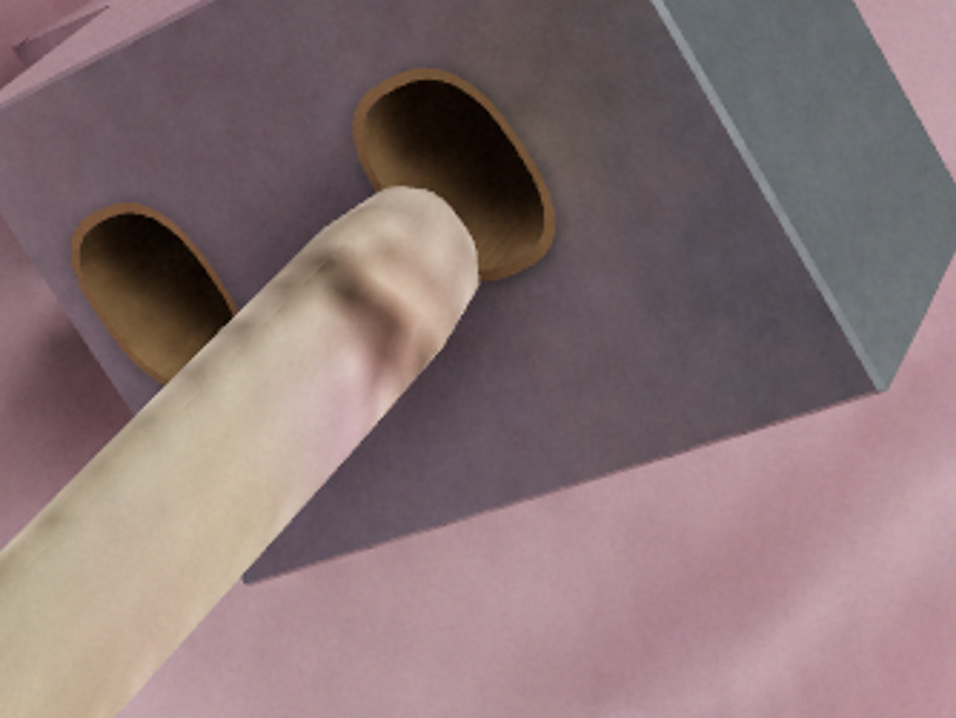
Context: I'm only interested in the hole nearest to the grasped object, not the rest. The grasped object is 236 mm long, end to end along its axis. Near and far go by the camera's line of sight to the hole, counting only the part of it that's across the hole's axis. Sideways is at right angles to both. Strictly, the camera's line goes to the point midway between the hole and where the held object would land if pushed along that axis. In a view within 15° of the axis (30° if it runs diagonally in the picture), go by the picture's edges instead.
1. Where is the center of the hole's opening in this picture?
(452, 176)
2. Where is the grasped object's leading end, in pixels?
(440, 226)
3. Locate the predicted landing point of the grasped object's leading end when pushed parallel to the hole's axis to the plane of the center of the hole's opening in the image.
(451, 214)
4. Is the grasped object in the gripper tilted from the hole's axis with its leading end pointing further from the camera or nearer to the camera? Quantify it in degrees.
Nearer, 15°
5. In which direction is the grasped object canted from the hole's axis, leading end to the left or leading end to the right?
Right
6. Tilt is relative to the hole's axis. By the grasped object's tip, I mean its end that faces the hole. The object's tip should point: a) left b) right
a
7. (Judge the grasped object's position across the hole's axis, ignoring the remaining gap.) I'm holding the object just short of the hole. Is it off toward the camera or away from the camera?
It's off away from the camera.
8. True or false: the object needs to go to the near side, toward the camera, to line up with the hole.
True
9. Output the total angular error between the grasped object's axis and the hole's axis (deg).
16°
